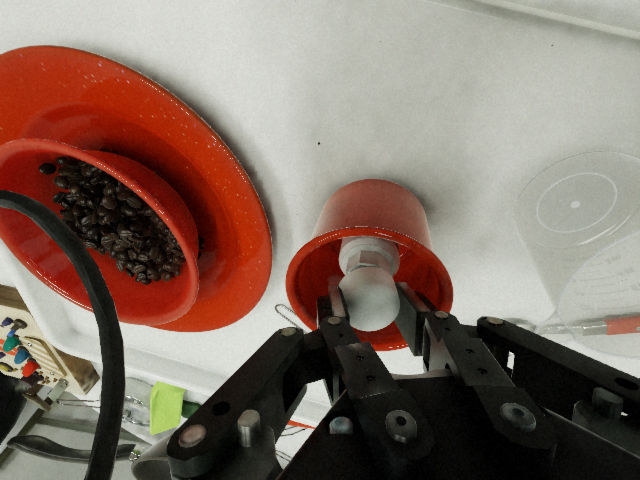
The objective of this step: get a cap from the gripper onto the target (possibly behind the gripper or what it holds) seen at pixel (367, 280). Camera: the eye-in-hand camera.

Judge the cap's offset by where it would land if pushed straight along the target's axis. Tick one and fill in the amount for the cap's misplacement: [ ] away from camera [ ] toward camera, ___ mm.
Toward camera, 1.6 mm
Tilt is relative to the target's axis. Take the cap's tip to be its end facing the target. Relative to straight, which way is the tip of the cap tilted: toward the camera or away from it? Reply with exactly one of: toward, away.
away
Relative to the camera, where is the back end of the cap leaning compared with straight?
Toward the camera
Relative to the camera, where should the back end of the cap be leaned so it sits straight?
Away from the camera
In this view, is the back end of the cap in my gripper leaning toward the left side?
No
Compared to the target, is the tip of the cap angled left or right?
Left.
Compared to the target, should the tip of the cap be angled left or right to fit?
Right.
